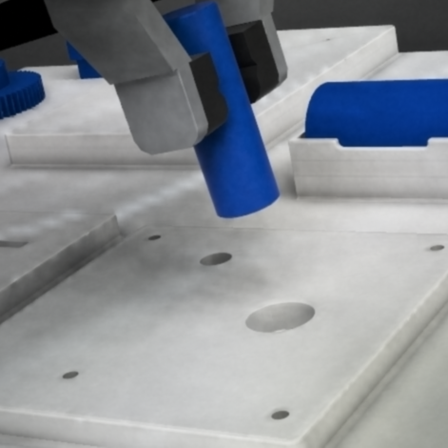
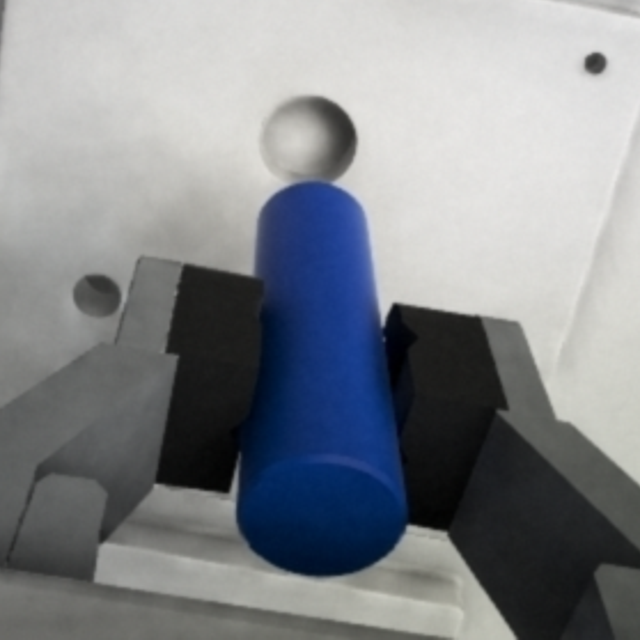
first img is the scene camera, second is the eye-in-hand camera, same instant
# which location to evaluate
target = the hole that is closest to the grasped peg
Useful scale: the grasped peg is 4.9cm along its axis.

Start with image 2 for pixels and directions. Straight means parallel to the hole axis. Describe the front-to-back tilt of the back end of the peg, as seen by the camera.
Leaning away from the camera
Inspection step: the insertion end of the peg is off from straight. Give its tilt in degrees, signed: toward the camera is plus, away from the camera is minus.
9°
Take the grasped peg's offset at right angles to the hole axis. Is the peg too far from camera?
Yes
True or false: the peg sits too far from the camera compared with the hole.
True
